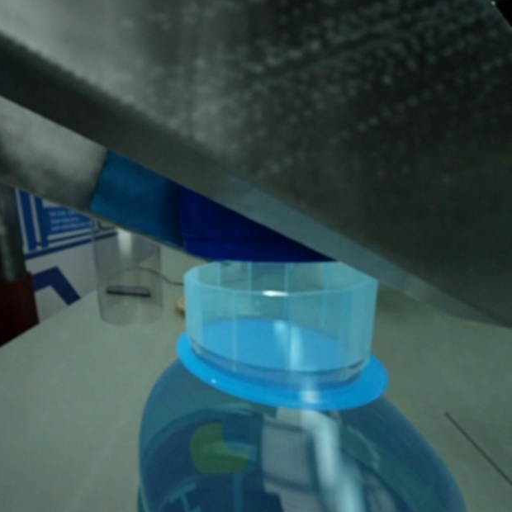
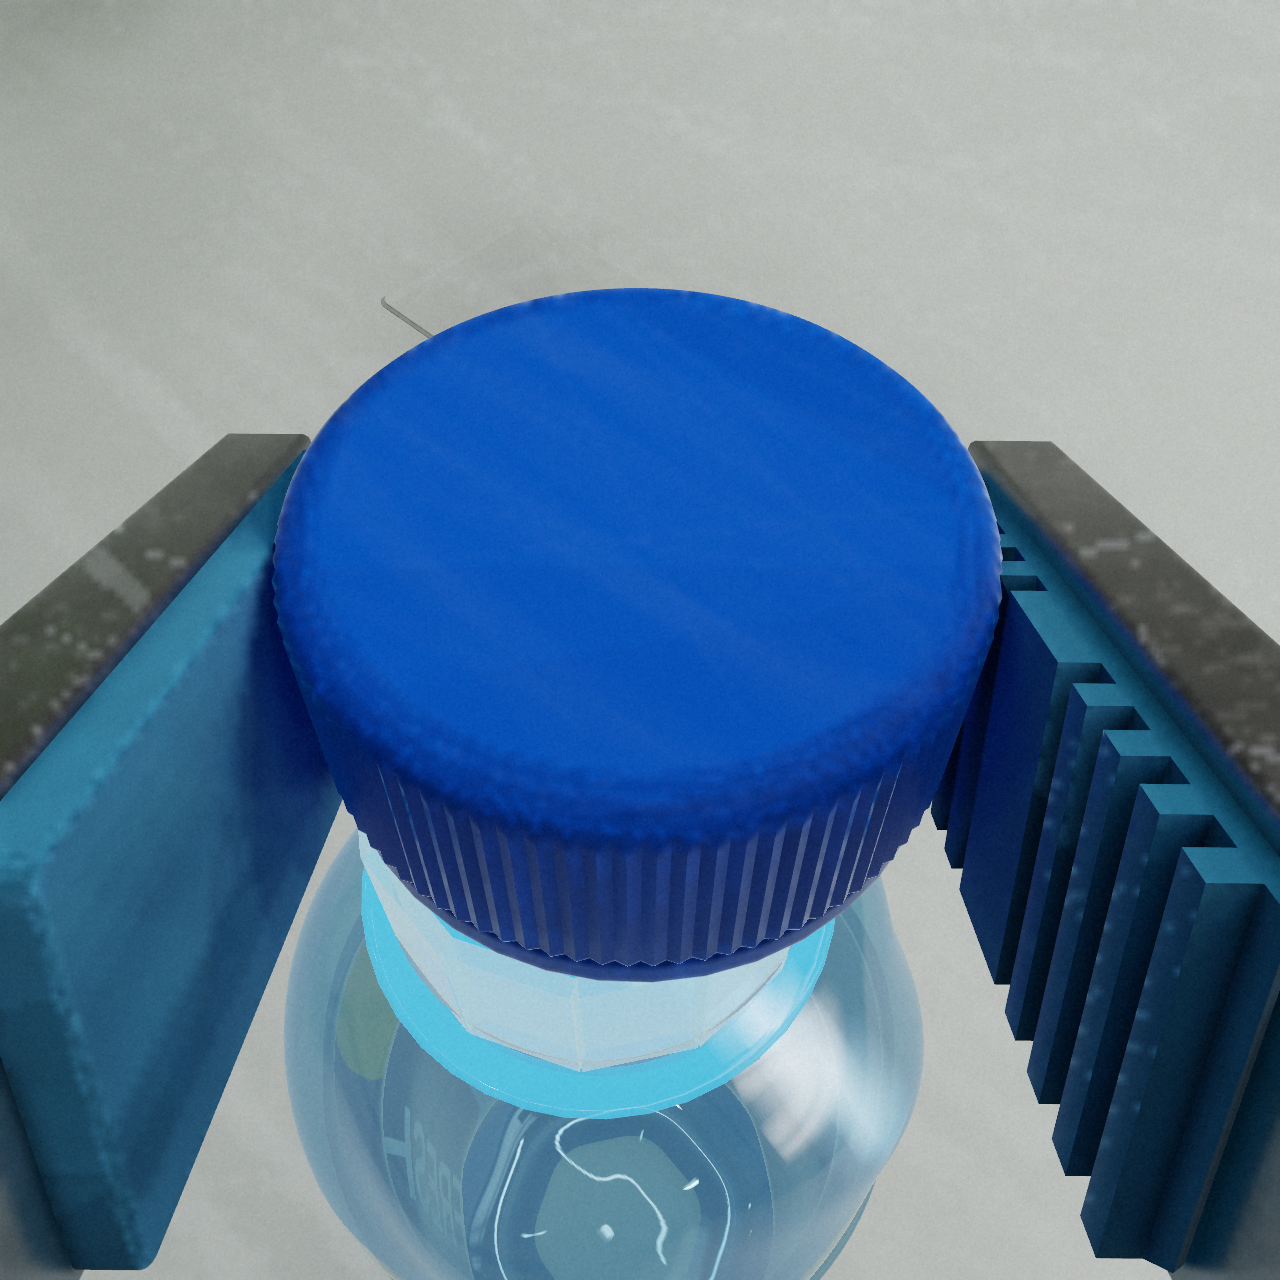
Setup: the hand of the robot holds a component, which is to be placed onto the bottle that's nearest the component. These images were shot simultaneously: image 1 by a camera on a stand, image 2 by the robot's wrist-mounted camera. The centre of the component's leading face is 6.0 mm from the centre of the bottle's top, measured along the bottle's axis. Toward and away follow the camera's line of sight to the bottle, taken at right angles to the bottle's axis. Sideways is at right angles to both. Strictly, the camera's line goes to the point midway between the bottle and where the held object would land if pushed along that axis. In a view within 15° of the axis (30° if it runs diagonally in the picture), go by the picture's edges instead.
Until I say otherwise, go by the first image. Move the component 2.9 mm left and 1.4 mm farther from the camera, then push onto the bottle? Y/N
Yes. It's already straight, so go ahead.
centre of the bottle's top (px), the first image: (265, 272)
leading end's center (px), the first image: (281, 247)
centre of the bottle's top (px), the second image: (594, 757)
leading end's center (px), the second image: (637, 702)
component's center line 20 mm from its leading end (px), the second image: (637, 504)
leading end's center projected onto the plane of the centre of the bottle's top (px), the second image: (636, 746)
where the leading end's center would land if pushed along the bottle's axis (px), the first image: (280, 274)
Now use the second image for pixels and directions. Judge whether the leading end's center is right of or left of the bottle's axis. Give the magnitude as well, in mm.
right, 3.2 mm
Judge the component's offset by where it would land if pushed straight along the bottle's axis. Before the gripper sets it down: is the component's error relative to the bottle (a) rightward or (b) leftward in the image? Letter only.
a
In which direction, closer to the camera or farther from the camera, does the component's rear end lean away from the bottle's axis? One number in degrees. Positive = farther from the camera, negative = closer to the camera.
1
